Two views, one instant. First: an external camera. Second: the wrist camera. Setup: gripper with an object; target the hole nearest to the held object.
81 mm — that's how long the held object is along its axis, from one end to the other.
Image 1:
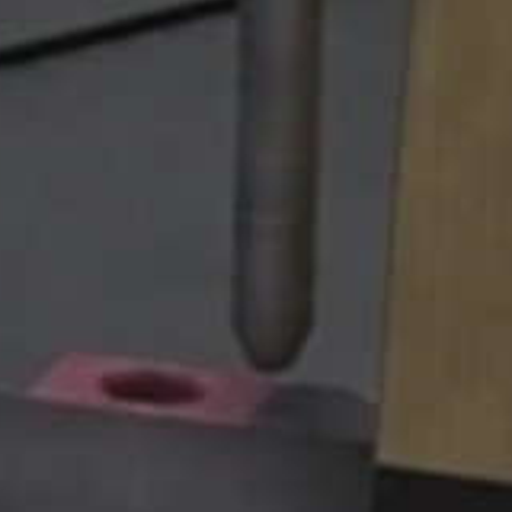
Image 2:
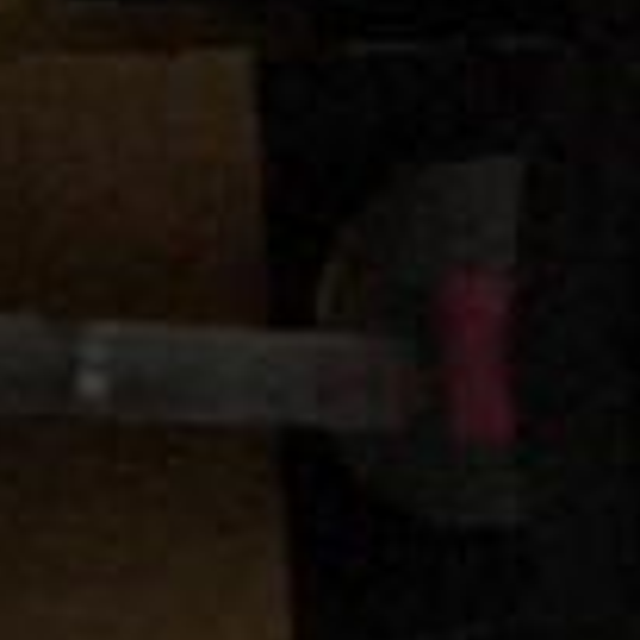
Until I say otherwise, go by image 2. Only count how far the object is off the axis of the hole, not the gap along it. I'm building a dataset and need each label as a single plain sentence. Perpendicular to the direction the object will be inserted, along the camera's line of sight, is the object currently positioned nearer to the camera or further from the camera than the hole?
It is positioned further from the camera.
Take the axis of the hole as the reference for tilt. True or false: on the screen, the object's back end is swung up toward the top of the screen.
True
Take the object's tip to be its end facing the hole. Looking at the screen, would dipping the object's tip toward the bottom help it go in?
No
